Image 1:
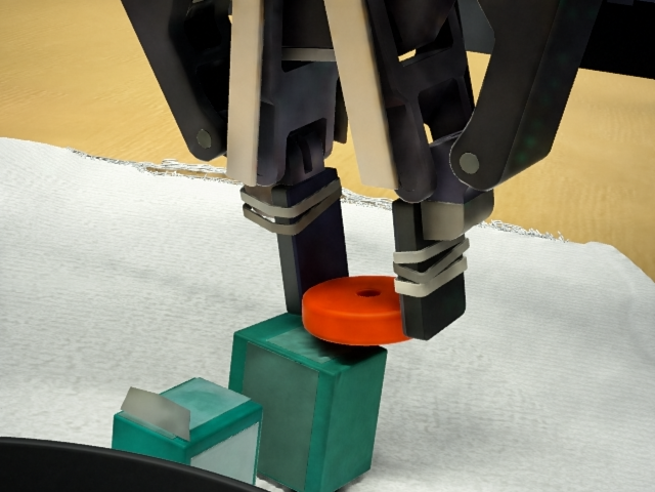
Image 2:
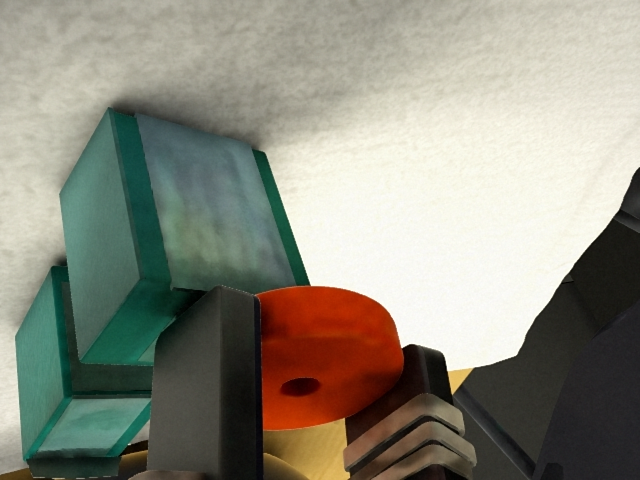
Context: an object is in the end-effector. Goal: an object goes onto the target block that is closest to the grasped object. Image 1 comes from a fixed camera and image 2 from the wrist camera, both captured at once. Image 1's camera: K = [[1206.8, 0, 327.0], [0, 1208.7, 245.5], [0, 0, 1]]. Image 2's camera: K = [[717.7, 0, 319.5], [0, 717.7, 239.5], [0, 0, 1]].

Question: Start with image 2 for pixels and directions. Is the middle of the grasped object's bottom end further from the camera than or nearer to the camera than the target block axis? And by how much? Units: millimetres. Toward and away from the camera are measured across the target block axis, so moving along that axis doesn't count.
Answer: 0.8 mm further
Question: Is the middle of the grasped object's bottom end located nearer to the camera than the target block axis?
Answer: no
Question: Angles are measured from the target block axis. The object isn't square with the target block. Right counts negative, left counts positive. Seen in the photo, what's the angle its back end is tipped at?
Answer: 8.2°
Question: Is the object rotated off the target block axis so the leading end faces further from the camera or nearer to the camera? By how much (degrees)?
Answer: 3.7° further
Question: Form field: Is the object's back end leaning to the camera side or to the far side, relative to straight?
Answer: The back end leans 3.7° to the camera side.
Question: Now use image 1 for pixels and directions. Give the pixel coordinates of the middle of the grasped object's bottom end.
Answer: [369, 325]
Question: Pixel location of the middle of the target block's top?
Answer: [311, 337]
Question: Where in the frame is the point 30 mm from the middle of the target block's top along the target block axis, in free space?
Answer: [324, 233]
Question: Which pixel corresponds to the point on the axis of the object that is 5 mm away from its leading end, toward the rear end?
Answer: [368, 307]
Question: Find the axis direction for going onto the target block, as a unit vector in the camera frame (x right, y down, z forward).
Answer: [-0.12, 0.94, 0.32]
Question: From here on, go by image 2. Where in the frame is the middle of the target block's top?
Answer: [202, 335]
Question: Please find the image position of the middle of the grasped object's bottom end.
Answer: [293, 340]
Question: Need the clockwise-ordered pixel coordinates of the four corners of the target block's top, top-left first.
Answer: [144, 283], [320, 303], [246, 374], [79, 368]
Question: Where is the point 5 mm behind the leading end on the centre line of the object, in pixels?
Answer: [297, 365]
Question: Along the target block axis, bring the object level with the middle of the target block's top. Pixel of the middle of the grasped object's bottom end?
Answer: [285, 314]
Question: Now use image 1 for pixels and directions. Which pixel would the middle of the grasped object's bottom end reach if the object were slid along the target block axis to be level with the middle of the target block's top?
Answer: [366, 343]
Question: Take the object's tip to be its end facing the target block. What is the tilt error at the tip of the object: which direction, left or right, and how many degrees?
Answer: Right, 8.5°
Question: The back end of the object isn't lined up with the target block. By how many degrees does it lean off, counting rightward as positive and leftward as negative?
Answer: -8.5°
